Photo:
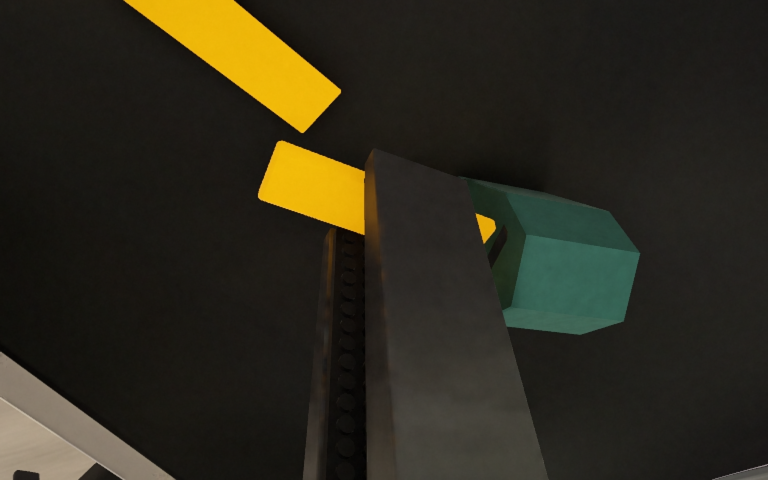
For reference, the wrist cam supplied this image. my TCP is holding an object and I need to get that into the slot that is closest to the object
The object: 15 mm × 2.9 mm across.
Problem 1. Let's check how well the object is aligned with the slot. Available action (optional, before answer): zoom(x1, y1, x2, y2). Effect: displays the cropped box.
zoom(210, 60, 560, 410)
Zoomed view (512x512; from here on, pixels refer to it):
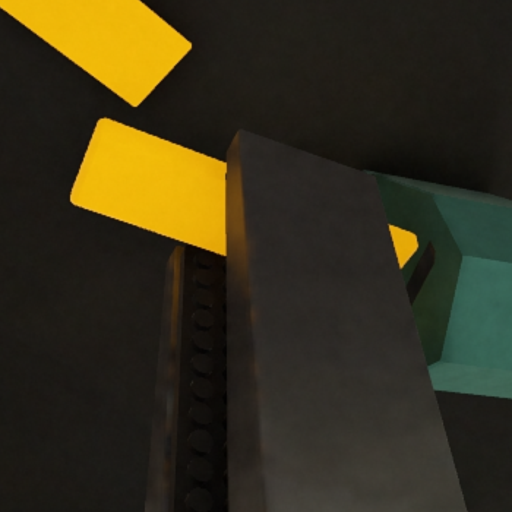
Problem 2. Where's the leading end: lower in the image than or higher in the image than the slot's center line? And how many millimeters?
higher, 2.2 mm
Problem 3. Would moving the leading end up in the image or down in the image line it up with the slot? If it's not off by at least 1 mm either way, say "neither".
down
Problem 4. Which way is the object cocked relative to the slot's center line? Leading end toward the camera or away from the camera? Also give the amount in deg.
away, 1°
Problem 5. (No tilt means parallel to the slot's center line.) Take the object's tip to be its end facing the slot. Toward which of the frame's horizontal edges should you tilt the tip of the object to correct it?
Toward the top edge
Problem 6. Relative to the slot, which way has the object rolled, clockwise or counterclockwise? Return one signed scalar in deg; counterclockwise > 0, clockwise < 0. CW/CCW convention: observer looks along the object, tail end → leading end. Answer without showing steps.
-7
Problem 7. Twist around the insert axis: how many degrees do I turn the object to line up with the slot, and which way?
7°, counterclockwise
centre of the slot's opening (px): [411, 290]
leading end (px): [394, 273]
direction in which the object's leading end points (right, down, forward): [0.91, 0.31, 0.28]
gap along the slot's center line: 3.5 mm
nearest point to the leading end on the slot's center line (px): [391, 287]
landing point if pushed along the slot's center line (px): [414, 276]
